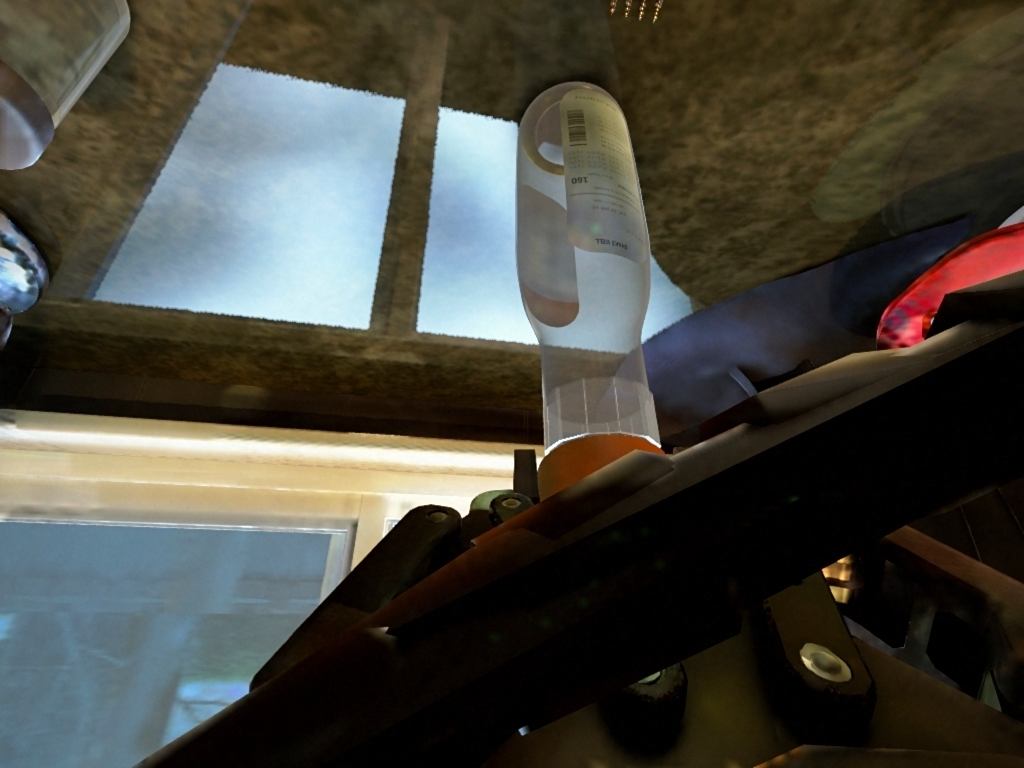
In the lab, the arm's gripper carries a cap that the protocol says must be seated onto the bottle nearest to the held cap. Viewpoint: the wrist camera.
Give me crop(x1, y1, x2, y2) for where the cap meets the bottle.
crop(490, 360, 710, 580)
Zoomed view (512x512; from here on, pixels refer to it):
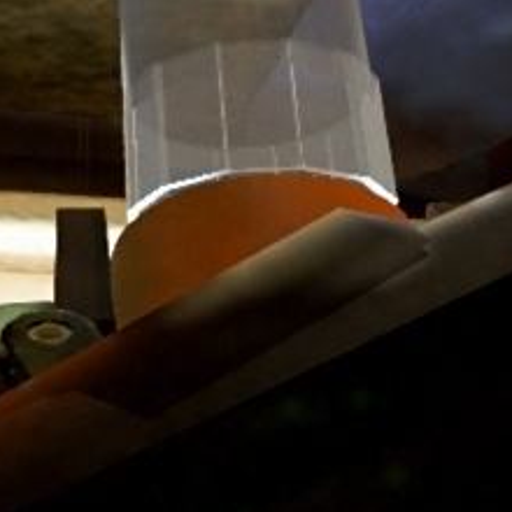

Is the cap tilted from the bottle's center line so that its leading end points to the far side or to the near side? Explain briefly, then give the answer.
Leading end at x=259, y=253
10 mm back along its center line: x=268, y=314
If it were straight, that would be at x=266, y=319
The difference has a component of 3.2 px to the near side
At about 1.84 px/mm, that's 3.2 / 1.84 = 1.7 mm
Its tail end leans asin(1.7 / 10) = 10° that way, so its leading end points to the far side
Final answer: far side

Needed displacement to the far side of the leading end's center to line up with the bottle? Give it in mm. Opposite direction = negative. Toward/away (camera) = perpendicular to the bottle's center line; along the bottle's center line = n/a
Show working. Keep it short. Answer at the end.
Leading end at x=259, y=253, bottle at x=258, y=218
Gap along the axis ≈ 5.6 mm
Pushed straight on, it lands at x=256, y=218
Its miss has a component of 0.0 px to the far side
Scale that way ≈ 2.26 px/mm
Offset = 0.0 / 2.26 = 0.0 mm
Final answer: 0.0

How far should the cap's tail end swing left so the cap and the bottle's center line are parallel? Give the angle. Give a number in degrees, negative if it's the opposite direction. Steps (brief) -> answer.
Leading end at x=259, y=253
10 mm back along its center line: x=268, y=314
If it were straight, that would be at x=266, y=319
The difference has a component of 2.5 px right
At about 6.95 px/mm, that's 2.5 / 6.95 = 0.4 mm
Its tail end leans asin(0.4 / 10) = 2° that way, so its leading end points left
Final answer: 2

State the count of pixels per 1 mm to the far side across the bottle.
2.3

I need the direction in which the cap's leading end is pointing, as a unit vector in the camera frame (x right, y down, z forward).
[0.00, -0.78, 0.63]

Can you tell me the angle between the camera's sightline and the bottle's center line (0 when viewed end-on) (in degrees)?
70°
